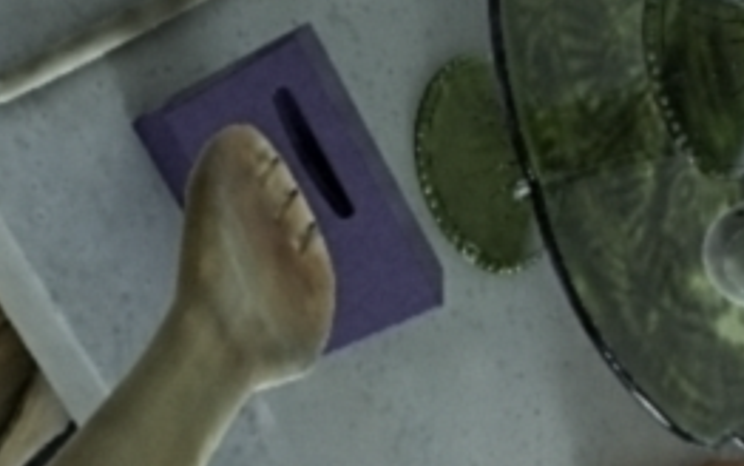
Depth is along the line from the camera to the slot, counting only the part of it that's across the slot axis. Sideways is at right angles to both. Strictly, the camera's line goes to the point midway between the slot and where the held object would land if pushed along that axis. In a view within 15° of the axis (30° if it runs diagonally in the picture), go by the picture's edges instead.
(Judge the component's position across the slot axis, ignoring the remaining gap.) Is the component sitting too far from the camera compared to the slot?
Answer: No
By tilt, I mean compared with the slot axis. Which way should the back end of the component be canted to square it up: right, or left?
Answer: It should be canted right.
